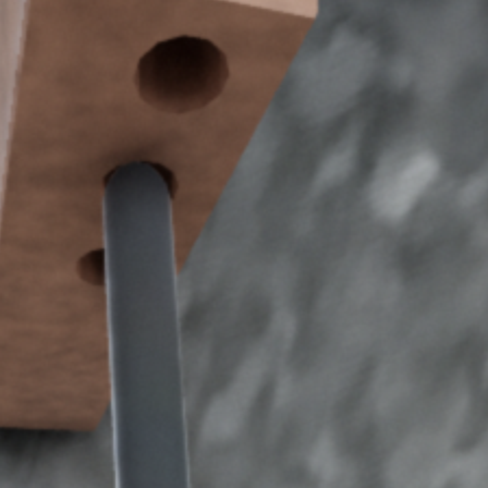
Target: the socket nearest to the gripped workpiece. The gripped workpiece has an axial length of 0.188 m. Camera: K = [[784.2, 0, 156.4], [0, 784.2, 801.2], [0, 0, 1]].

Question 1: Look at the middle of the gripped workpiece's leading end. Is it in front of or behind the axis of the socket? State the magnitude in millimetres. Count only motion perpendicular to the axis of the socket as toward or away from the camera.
3 mm in front
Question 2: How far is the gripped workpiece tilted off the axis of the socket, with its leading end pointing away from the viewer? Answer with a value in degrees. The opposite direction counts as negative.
16
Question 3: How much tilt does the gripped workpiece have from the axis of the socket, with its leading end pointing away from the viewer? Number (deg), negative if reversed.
16
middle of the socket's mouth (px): [139, 188]
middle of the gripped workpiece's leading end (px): [135, 187]
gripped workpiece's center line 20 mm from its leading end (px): [144, 346]
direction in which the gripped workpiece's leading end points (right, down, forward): [-0.05, -0.98, 0.18]
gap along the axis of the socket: 2 mm
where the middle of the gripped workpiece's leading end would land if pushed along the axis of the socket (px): [134, 171]
